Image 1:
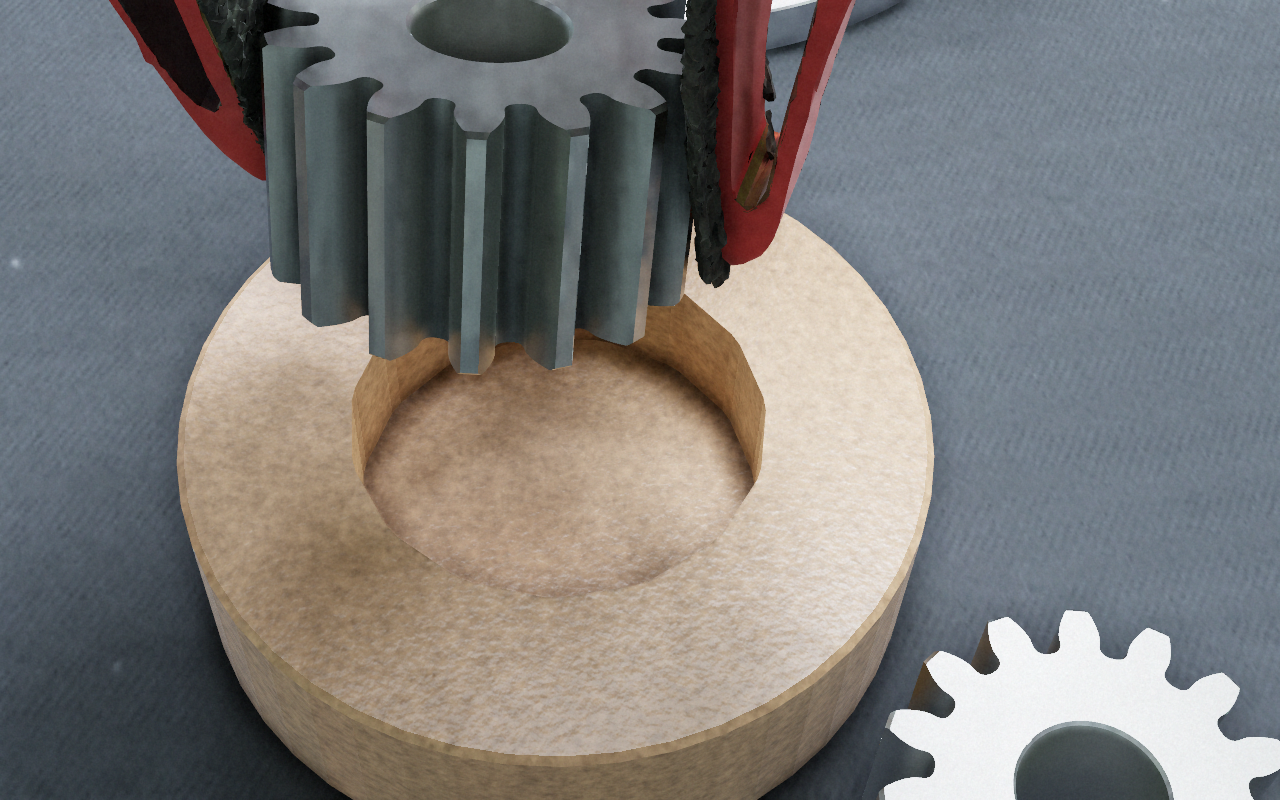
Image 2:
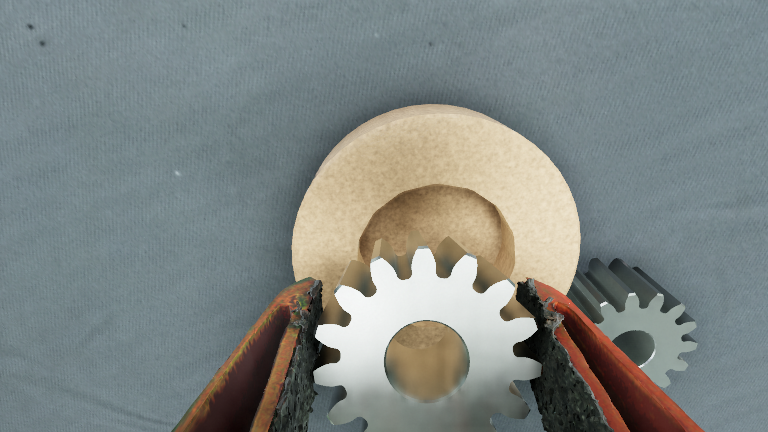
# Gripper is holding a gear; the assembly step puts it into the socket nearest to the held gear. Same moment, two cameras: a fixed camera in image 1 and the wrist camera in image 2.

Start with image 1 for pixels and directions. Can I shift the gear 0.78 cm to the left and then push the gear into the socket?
Not yet. That move goes the wrong way. Swing the gear's rear end 4 degrees to the left and 16 degrees toward the viewer, pivoting on its leading end. Shift the gear 0.78 cm to the right. Then slide it straight in.

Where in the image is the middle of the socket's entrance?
(559, 416)

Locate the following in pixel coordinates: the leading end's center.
(481, 252)

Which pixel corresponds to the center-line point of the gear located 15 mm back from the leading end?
(486, 122)

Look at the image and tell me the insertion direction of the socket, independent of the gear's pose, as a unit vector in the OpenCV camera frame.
[-0.04, 0.60, 0.80]

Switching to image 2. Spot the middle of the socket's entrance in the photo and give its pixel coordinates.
(436, 260)

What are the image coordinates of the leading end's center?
(417, 318)

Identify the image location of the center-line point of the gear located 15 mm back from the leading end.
(422, 341)

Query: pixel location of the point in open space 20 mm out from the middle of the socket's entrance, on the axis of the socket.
(445, 295)

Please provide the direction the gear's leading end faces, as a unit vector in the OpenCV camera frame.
[0.01, -0.08, 1.00]

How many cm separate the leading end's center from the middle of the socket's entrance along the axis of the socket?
2.75 cm

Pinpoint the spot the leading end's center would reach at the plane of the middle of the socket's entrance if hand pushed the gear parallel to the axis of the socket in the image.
(410, 265)

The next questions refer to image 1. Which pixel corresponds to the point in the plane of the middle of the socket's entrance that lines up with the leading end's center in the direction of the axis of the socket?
(490, 412)
